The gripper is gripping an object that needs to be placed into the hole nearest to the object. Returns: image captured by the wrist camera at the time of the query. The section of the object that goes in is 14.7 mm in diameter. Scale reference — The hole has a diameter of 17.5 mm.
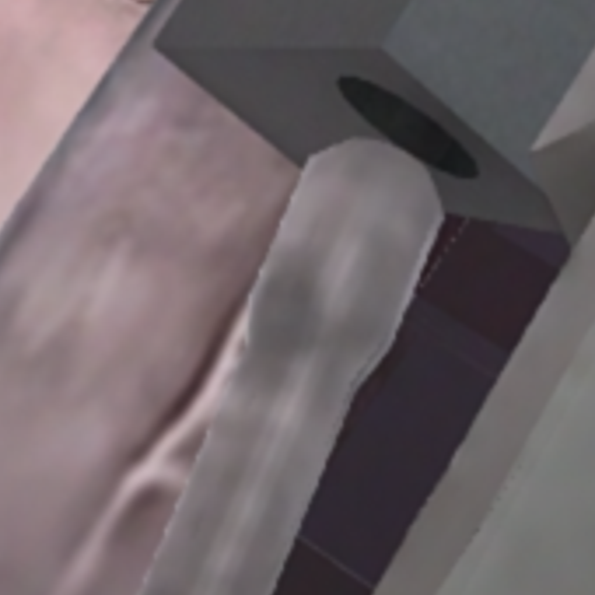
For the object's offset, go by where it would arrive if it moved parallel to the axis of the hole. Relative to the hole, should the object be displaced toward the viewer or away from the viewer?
Away from the viewer
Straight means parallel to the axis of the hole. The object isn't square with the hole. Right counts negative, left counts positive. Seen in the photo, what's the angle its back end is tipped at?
-11°
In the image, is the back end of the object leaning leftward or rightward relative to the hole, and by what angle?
Rightward, 11°
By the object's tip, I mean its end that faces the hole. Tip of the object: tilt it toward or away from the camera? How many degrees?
Toward, 14°
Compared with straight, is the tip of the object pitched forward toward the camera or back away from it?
The tip is pitched back away from the camera.
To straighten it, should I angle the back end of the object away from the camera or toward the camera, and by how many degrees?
Away from the camera, 14 degrees
